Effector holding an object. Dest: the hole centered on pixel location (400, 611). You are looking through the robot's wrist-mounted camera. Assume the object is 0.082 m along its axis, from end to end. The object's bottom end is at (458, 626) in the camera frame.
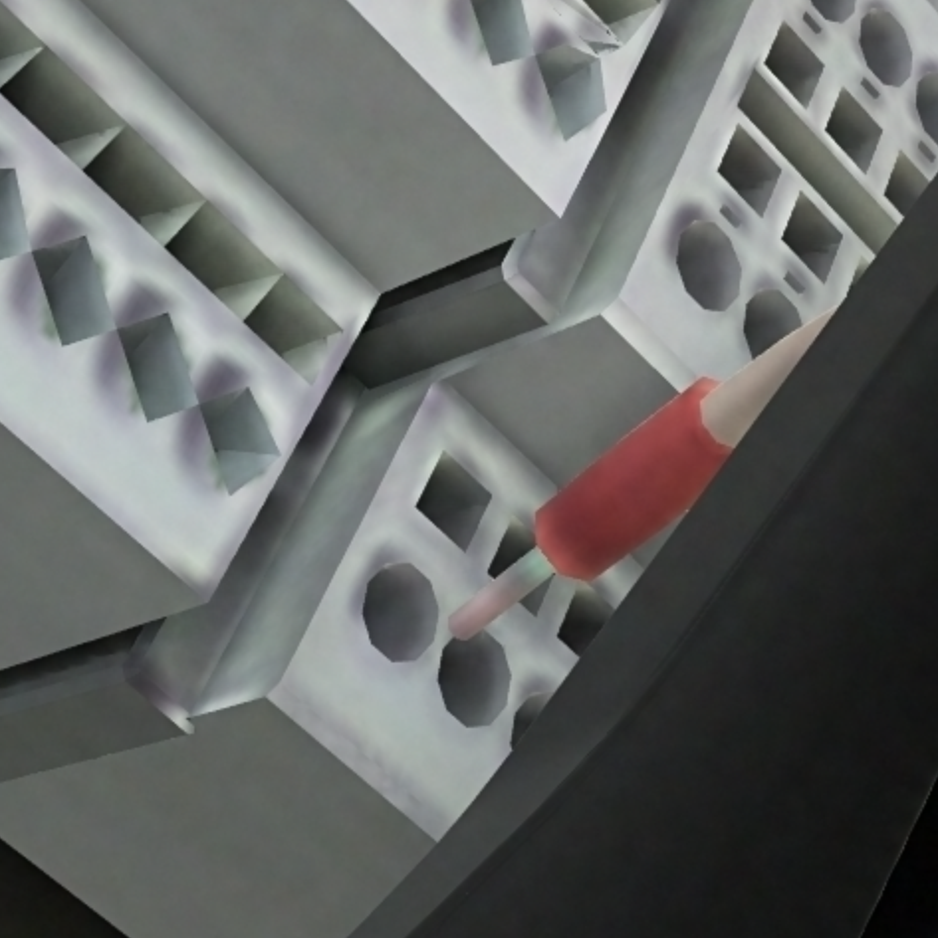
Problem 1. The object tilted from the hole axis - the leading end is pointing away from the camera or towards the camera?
Away
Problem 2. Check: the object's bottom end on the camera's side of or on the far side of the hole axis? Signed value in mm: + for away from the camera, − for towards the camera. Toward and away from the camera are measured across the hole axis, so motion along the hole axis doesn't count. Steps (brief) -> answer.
Leading end at (458, 626), hole at (400, 611)
Gap along the axis ≈ 9.9 mm
Pushed straight in, it lands at (306, 670)
Its miss has a component of 104.7 px towards the camera
Scale that way ≈ 17.58 px/mm
Offset = 104.7 / 17.58 = 6.0 mm
Final answer: -6.0
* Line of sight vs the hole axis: 42°
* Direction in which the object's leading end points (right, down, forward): [-0.64, 0.56, 0.53]
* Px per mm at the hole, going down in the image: 22.5
